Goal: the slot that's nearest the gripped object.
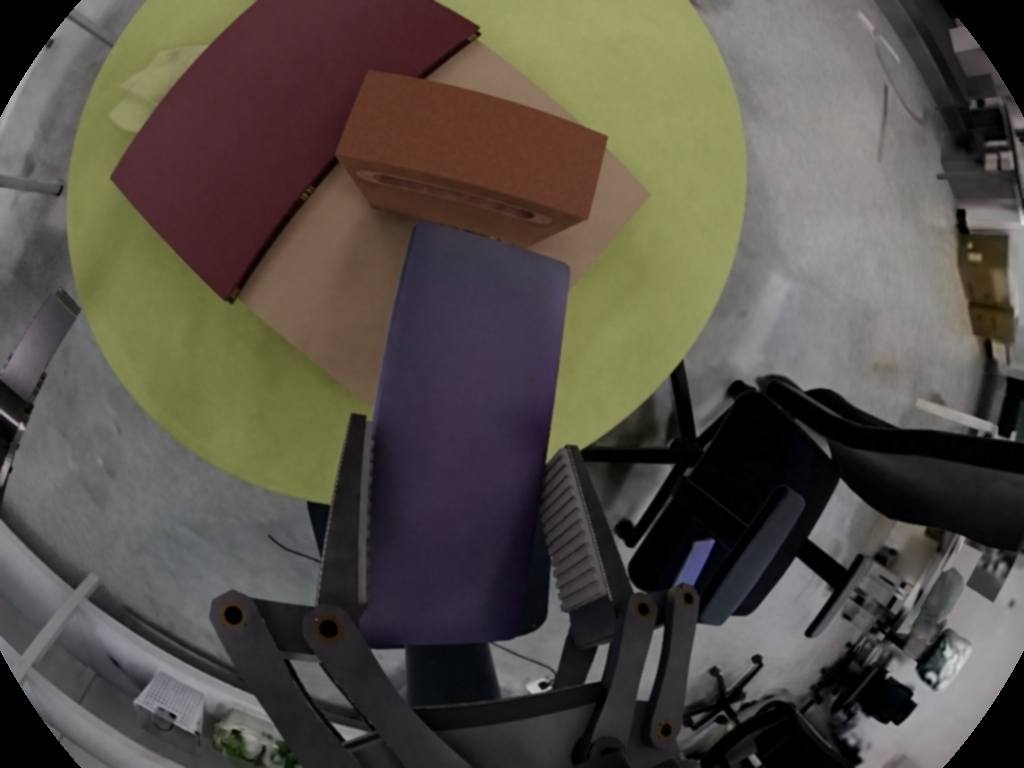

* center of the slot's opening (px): [454, 195]
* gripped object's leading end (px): [495, 243]
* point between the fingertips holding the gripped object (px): [462, 443]
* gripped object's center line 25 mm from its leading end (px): [484, 305]
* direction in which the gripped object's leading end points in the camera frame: [0.14, -0.98, 0.11]
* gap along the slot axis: 15.0 mm
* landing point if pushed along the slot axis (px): [505, 206]
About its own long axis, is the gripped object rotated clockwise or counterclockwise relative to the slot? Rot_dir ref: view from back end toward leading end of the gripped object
clockwise
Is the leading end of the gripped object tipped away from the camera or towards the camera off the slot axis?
away
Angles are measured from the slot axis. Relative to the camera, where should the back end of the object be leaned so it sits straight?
Away from the camera
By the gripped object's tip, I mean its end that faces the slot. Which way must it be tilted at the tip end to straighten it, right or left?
right
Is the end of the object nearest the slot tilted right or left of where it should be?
left
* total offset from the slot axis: 20.2 mm
